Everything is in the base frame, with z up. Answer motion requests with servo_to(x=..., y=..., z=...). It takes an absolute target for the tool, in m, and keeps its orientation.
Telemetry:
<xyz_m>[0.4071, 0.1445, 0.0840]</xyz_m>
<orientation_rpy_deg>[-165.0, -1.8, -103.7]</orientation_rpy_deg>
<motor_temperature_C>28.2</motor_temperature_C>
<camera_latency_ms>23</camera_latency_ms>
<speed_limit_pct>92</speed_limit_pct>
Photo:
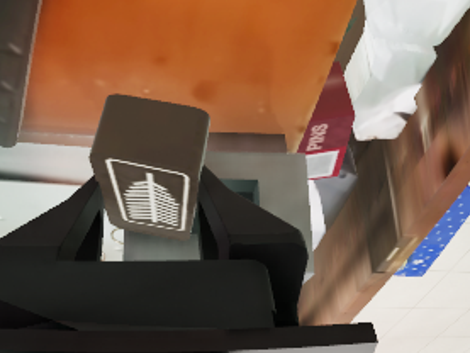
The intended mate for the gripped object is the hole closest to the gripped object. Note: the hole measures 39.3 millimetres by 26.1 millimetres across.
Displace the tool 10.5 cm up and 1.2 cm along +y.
servo_to(x=0.4071, y=0.1565, z=0.1890)
